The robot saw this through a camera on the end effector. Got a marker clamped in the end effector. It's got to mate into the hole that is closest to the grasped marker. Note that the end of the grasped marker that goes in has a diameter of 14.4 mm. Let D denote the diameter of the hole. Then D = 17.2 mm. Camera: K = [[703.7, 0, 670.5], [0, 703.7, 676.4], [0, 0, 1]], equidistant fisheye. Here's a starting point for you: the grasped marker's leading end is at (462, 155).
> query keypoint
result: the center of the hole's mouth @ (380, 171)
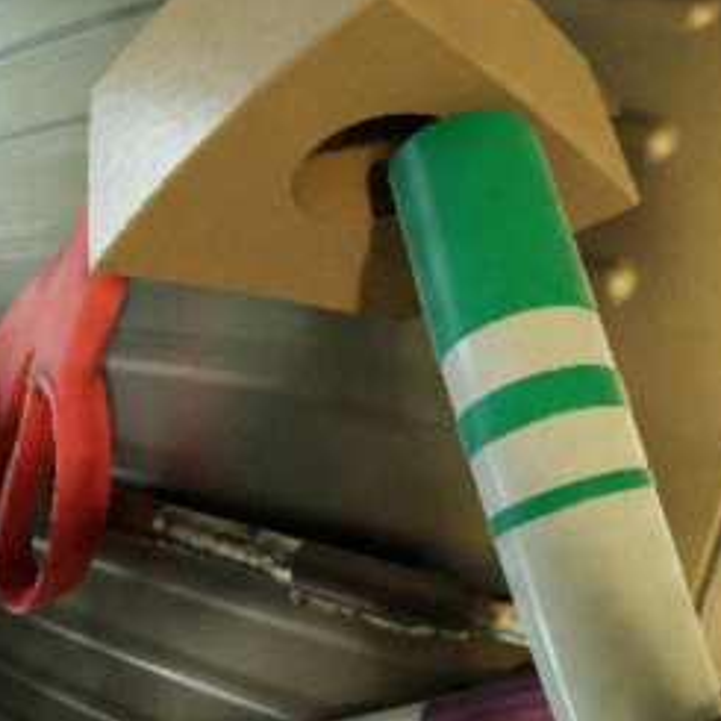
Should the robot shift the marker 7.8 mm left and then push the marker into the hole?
Yes. It's already straight, so go ahead.
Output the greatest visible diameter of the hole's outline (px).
184
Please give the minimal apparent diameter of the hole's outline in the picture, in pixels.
98
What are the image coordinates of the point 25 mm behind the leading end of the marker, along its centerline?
(530, 376)
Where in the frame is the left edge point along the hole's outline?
(294, 202)
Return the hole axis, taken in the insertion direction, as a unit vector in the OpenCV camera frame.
[-0.29, -0.94, -0.17]
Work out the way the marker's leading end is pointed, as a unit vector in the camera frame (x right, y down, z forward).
[-0.31, -0.94, -0.16]
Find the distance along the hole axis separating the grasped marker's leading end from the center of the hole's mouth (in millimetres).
0.3
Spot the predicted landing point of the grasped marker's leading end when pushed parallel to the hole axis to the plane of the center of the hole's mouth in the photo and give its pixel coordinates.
(462, 153)
